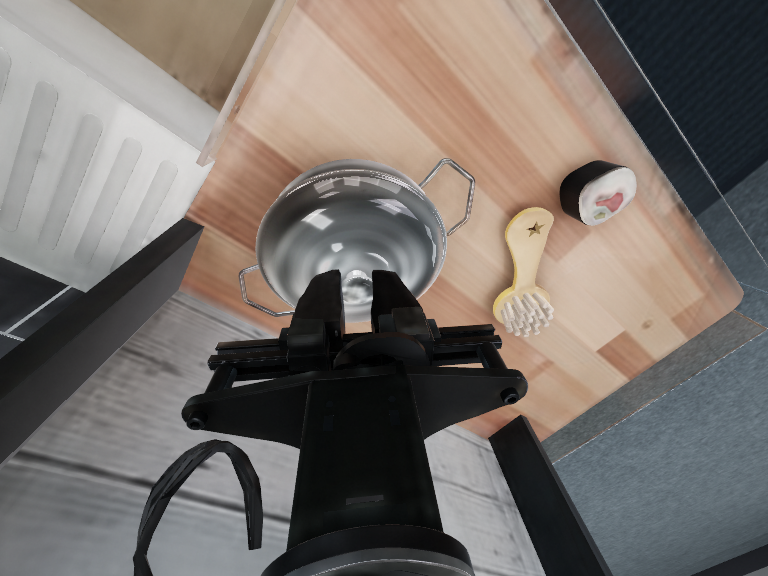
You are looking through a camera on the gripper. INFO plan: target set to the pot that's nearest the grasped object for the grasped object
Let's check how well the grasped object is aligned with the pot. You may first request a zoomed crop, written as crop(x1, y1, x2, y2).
crop(110, 60, 480, 430)
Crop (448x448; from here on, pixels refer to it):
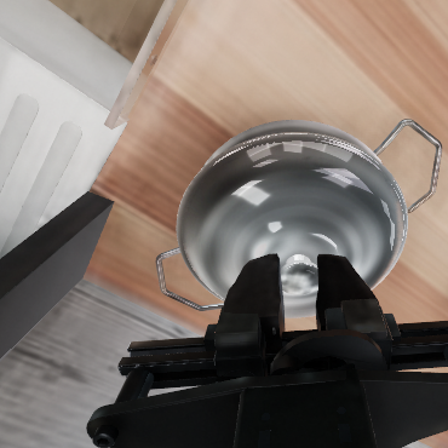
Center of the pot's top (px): (297, 232)
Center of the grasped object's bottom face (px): (296, 241)
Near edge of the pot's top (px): (287, 119)
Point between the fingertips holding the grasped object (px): (299, 274)
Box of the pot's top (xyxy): [186, 120, 400, 317]
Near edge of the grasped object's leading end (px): (287, 131)
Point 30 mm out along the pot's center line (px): (300, 265)
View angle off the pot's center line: 25 deg
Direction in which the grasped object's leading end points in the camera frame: [-0.13, -0.69, 0.71]
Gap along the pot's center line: 16.7 mm
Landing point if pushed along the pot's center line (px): (295, 225)
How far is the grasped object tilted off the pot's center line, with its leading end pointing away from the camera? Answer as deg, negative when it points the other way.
-13
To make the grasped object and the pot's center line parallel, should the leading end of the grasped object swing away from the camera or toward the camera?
Away
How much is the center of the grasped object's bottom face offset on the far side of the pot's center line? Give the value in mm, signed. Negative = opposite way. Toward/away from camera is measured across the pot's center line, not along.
-3.8
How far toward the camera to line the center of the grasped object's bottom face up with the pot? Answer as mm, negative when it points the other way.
-3.8
